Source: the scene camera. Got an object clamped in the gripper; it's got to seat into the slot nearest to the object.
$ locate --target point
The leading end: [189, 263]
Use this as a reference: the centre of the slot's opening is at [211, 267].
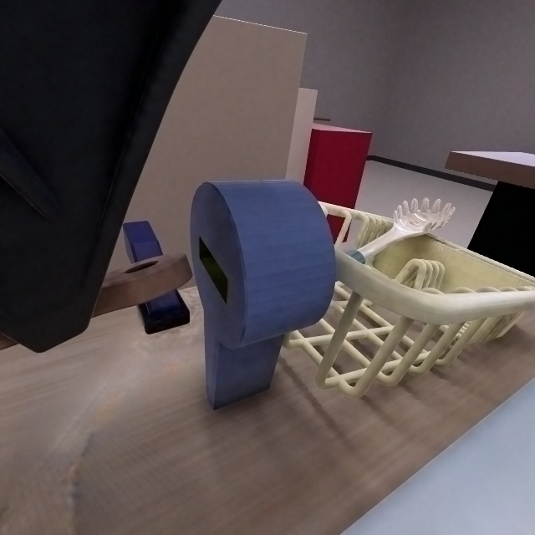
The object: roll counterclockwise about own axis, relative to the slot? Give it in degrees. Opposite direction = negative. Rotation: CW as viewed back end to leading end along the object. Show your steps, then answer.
Across its leading end, its midline runs from [185, 252] to [192, 274]
Matched to the slot, that would run from [186, 254] to [191, 272]
So it's rolled about 24° counterclockwise
Final answer: 24
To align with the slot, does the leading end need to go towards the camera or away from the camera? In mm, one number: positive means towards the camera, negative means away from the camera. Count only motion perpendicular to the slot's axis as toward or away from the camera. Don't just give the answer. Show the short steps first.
Leading end at [189, 263], slot at [211, 267]
Gap along the axis ≈ 7.4 mm
Pushed straight in, it lands at [212, 260]
Its miss has a component of 1.5 px towards the camera
Scale that way ≈ 0.88 px/mm
Offset = 1.5 / 0.88 = 1.7 mm
Final answer: -1.7
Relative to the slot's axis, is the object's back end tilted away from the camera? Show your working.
If it were straight, the object would be seen about 78° from end-on
It's seen about 85° from end-on
Its back end leans 85 - 78 = 7° away from the camera, so its leading end points towards the camera
Final answer: yes
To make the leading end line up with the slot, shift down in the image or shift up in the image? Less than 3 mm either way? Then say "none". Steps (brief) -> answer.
Leading end at [189, 263], slot at [211, 267]
Gap along the axis ≈ 7.4 mm
Pushed straight in, it lands at [212, 260]
Its miss has a component of 7.1 px up in the image
Scale that way ≈ 3.1 px/mm
Offset = 7.1 / 3.1 = 2.3 mm
Final answer: none
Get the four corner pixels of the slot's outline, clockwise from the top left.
[199, 235], [227, 279], [226, 304], [199, 258]
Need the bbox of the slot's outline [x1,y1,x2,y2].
[199, 235, 227, 304]
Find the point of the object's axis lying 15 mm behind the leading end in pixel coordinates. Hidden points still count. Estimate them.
[139, 280]
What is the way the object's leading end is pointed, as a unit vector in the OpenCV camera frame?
[0.88, -0.33, 0.33]
